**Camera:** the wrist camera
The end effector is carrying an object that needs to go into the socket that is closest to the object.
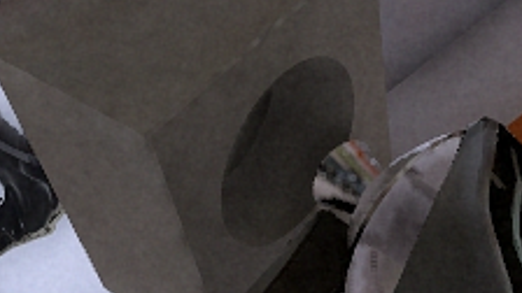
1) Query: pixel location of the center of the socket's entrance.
[293, 153]
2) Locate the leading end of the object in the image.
[338, 171]
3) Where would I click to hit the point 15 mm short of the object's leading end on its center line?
[401, 215]
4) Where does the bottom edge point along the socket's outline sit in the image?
[245, 246]
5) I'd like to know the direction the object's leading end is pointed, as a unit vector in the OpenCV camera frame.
[-0.71, -0.44, 0.55]
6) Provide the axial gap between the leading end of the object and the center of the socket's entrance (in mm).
9.3 mm
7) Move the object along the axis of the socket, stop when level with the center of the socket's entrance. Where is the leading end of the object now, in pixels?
[296, 150]
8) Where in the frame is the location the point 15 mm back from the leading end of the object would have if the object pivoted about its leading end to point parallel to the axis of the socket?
[412, 207]
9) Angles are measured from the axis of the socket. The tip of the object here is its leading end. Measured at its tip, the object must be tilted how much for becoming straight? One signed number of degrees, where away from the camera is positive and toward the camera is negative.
-8°
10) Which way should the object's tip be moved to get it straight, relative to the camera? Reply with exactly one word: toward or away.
toward
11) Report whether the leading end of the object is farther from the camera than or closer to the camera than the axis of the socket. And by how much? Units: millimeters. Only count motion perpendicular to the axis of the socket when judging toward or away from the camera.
farther, 0.5 mm
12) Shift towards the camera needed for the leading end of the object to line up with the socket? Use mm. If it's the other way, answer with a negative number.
0.5
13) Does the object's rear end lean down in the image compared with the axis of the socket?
yes
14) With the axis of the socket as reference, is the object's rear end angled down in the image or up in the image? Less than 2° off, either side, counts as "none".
down
